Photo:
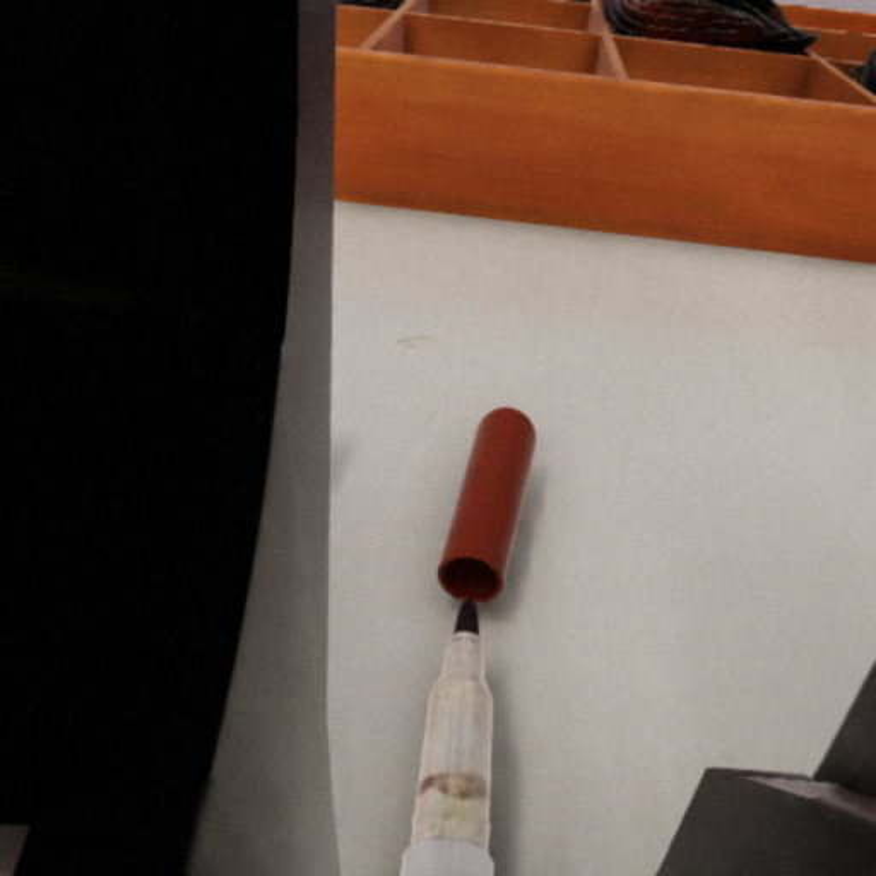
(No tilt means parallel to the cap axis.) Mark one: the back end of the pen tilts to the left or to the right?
right

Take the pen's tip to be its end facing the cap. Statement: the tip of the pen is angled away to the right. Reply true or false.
false

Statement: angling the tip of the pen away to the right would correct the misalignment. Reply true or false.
true

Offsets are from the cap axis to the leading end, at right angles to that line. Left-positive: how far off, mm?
-0.6 mm

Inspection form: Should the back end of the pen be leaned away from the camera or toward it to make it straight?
The back end should be leaned 2° toward the camera.

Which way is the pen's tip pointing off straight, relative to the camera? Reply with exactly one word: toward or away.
toward

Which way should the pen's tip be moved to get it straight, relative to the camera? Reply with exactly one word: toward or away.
away

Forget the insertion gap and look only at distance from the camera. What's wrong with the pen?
Too close to the camera.

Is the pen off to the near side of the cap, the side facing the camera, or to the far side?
near
